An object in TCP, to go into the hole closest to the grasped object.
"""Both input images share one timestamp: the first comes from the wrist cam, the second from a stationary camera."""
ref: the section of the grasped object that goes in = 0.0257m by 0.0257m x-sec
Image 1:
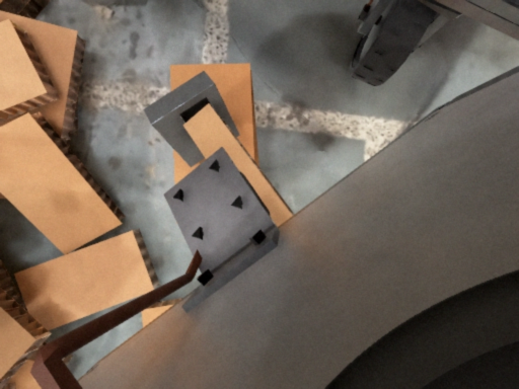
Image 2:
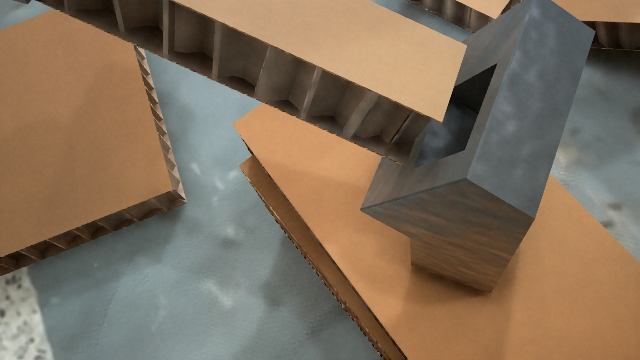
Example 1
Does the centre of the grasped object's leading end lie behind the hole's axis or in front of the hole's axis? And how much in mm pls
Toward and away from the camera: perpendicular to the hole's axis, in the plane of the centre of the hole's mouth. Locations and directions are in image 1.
Behind, 0.3 mm

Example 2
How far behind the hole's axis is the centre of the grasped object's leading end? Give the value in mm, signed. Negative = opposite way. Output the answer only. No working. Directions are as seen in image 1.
+0.3

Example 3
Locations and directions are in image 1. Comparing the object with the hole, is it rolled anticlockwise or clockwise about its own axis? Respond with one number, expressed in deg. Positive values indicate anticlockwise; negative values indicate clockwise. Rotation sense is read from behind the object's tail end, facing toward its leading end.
+9.7

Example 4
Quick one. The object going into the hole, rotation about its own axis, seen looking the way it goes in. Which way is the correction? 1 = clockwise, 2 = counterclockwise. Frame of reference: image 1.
1

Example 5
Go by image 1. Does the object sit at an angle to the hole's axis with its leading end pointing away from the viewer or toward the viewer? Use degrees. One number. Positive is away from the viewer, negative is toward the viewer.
-12.0

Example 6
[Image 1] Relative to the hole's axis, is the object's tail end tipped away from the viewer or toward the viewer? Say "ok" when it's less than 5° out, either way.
Away

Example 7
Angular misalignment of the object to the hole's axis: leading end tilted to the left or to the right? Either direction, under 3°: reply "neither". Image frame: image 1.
neither

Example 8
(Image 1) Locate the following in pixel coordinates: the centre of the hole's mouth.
(201, 117)

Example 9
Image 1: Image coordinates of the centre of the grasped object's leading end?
(203, 121)

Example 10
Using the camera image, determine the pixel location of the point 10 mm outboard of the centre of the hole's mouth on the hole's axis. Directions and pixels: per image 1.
(205, 124)

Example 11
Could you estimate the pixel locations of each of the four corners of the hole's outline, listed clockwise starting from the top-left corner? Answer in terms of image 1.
(178, 114), (207, 96), (220, 119), (194, 136)

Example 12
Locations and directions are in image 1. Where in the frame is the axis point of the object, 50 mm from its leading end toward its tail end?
(236, 168)

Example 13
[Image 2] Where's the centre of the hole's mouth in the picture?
(452, 118)

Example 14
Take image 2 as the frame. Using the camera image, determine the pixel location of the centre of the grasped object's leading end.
(435, 108)

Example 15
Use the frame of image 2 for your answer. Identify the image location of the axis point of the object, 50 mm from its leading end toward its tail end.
(265, 31)

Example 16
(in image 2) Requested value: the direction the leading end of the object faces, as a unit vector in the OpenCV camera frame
[0.91, 0.41, 0.04]

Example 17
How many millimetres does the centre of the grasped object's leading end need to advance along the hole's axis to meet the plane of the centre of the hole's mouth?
5.8 mm

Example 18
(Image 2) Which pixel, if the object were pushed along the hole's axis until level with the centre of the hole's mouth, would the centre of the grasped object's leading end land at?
(452, 118)

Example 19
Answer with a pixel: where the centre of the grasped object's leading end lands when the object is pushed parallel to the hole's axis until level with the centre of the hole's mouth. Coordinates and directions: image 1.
(201, 117)
